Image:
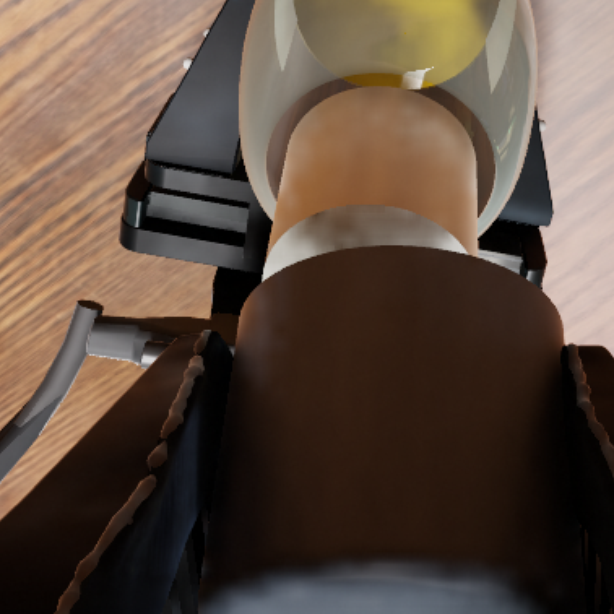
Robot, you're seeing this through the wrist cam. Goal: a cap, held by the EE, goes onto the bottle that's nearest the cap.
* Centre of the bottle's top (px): (369, 295)
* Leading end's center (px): (400, 337)
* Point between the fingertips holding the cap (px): (400, 398)
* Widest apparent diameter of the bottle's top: 216 px
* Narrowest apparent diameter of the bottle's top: 162 px
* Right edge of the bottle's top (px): (479, 303)
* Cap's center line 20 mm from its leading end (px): (393, 557)
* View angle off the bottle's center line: 44°
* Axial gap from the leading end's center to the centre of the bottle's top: 16.9 mm
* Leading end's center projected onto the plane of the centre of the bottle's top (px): (406, 224)
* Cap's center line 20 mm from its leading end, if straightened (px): (391, 525)

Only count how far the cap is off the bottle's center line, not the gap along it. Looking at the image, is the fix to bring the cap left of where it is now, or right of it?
The fix is to bring it left.

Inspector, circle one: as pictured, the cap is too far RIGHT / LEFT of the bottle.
Right

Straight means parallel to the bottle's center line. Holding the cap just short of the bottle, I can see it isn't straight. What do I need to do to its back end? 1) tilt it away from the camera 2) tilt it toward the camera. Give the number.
2

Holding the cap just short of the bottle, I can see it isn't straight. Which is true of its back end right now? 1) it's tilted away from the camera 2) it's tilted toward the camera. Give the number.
1

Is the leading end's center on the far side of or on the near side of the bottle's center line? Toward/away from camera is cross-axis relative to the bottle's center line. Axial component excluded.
Near side

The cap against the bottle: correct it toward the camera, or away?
away
